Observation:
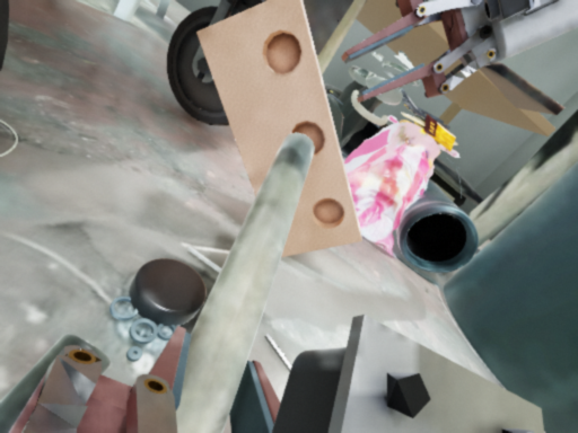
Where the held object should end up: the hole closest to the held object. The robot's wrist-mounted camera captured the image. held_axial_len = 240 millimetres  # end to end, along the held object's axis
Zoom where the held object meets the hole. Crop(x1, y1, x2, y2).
crop(190, 90, 340, 240)
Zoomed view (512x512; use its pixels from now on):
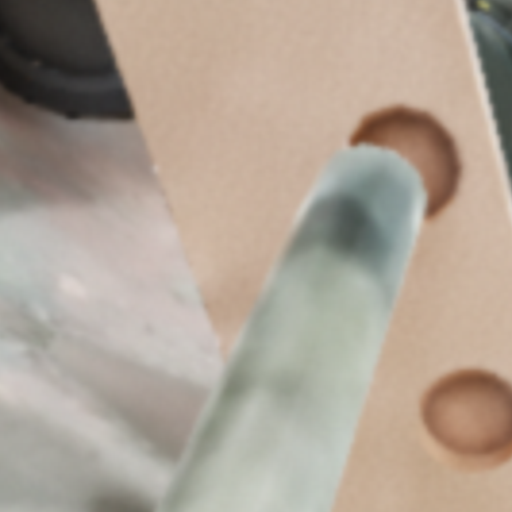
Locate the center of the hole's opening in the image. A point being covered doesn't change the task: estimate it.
(398, 169)
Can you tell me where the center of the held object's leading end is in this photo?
(372, 191)
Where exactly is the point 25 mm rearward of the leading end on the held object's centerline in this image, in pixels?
(346, 252)
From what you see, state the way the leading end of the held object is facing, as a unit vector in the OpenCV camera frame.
[0.26, -0.71, 0.66]
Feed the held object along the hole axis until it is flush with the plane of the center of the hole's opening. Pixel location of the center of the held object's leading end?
(389, 172)
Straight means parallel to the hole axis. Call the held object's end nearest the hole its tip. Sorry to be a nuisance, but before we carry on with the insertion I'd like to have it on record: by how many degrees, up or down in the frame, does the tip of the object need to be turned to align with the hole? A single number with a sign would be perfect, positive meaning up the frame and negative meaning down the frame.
-24°
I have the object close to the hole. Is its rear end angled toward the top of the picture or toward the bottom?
Bottom
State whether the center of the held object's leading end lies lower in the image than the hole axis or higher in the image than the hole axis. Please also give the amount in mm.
1 mm lower
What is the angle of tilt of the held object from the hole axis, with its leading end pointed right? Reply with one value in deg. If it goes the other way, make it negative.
7
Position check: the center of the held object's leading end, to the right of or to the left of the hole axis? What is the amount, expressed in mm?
3 mm left
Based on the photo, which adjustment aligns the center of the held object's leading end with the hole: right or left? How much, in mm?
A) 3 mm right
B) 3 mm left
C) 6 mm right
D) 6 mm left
A
